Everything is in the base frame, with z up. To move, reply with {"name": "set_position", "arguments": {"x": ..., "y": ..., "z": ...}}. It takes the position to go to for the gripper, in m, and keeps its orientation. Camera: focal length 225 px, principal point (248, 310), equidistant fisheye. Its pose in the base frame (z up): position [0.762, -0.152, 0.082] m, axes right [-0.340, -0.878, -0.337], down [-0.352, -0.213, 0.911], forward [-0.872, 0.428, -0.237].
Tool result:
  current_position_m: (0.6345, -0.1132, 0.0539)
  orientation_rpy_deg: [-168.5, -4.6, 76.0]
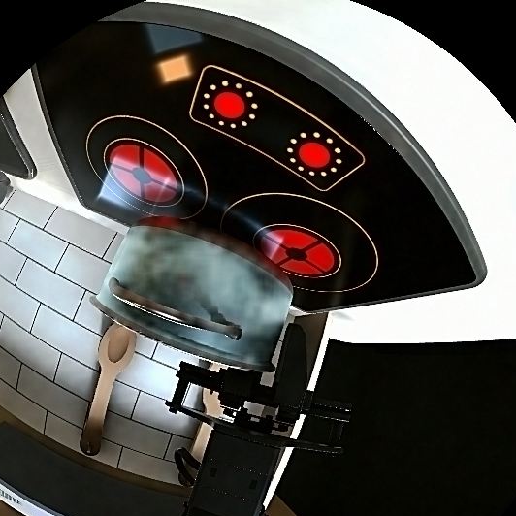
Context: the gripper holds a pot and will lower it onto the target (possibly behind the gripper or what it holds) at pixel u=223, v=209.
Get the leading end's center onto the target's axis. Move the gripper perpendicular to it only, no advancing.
{"name": "set_position", "arguments": {"x": 0.6558, "y": -0.1216, "z": 0.0539}}
